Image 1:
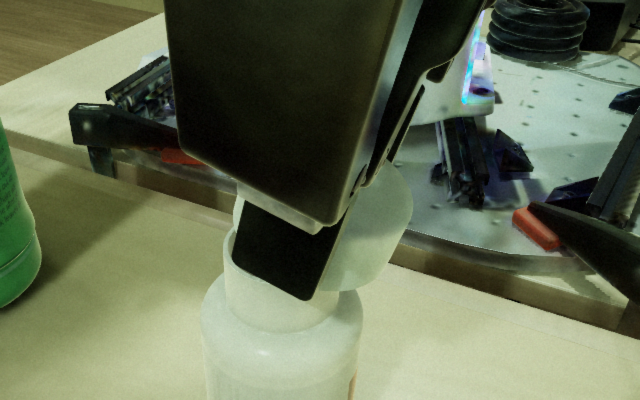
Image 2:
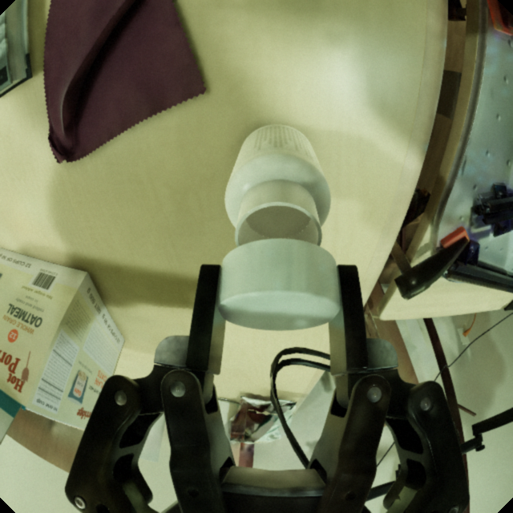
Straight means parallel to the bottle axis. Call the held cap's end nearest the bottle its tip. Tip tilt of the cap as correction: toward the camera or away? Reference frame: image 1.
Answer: As correction, the tip should be tilted 6° toward the camera.
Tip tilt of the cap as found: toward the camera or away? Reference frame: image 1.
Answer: As found, the tip is tilted 6° away from the camera.
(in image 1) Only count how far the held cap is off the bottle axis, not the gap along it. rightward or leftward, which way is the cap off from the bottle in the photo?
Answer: rightward
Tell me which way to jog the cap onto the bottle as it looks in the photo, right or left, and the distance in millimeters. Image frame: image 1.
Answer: Left, 8.3 millimeters
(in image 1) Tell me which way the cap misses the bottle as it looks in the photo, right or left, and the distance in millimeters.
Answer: Right, 8.3 millimeters
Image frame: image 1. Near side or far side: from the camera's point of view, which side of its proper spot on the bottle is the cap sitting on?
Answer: Near side
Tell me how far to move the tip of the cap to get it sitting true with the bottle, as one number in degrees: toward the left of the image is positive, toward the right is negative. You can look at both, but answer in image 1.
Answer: -14°
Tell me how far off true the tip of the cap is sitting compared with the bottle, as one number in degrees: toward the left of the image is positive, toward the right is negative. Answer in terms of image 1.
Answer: 14°
